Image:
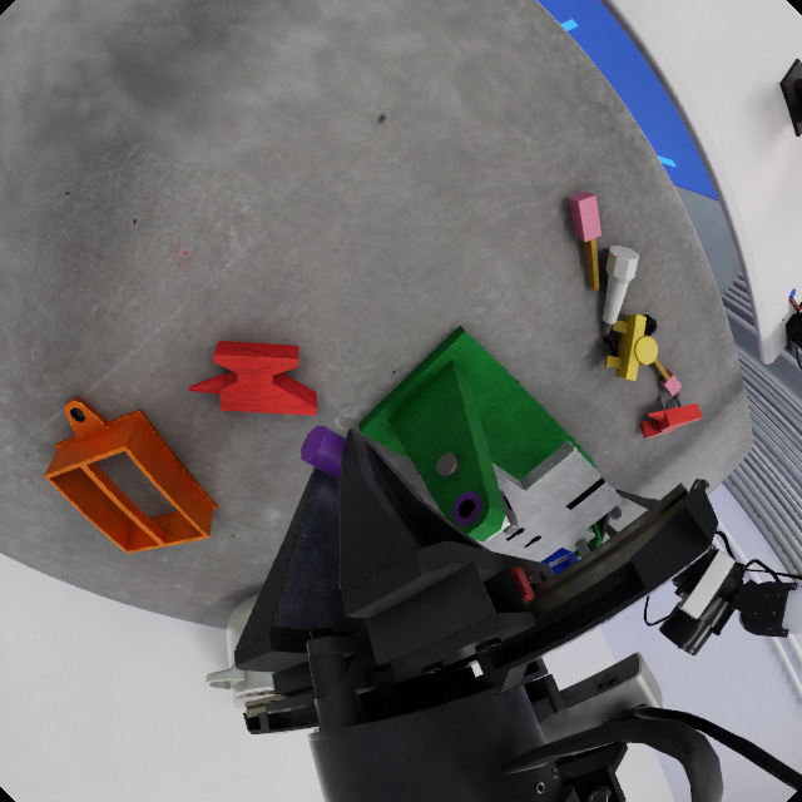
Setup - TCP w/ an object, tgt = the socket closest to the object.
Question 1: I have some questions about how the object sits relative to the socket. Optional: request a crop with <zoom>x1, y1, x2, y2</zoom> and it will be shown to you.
<zoom>390, 450, 520, 580</zoom>
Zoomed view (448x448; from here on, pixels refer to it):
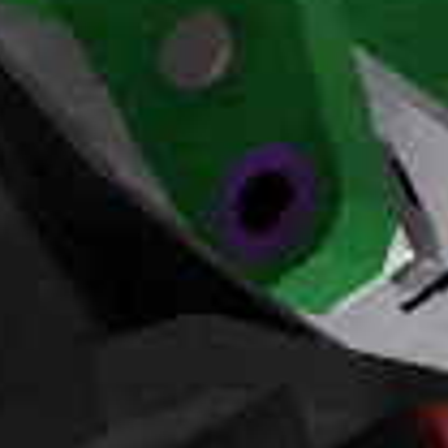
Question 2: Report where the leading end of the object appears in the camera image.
(125, 183)
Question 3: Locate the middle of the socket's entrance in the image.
(264, 202)
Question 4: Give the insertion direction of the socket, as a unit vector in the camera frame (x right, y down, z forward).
[0.71, 0.46, 0.54]
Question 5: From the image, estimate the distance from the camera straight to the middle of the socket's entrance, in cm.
19.7 cm
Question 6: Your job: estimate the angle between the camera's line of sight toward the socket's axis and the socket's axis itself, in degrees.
41°
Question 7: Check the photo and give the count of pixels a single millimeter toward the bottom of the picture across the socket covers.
6.8
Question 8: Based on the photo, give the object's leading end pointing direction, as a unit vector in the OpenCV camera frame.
[0.68, 0.49, 0.55]
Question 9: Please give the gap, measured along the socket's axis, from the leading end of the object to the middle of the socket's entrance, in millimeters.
30 mm
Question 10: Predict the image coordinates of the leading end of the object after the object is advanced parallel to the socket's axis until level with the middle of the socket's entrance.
(261, 241)
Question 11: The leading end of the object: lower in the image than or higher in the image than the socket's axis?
lower
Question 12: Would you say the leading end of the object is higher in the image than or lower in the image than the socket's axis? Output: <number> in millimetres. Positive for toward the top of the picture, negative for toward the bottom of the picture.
-6
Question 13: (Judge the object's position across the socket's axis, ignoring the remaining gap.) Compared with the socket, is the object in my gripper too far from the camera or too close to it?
It's too close to the camera.
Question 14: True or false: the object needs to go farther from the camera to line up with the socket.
True
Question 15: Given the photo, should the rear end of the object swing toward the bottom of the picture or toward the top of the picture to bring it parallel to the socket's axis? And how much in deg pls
Unclear from this view: probably between 5° up and 23° down. A closer look or another angle would help.
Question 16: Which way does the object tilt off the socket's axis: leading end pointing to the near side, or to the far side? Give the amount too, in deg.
Can't tell exactly from this view: probably between 10° to the near side and 19° to the far side. I'd look again from closer, or from another side.
